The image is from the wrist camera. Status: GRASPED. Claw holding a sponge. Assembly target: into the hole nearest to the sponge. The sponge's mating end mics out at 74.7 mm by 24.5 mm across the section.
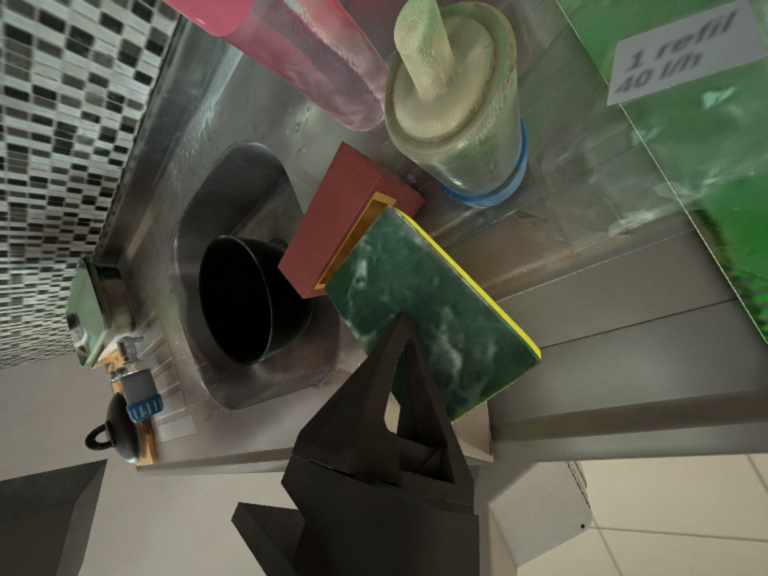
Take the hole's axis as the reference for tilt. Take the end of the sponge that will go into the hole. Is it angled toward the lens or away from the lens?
Away from the lens
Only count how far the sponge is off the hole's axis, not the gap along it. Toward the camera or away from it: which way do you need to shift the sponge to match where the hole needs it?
Away
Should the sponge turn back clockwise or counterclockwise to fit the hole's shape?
counterclockwise
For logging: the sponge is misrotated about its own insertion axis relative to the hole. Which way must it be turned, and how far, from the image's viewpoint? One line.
counterclockwise 4 degrees
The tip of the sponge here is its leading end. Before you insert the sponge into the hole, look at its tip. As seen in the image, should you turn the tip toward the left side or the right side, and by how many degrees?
The left side, 5 degrees
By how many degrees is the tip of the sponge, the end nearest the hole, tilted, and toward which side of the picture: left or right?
5° to the right
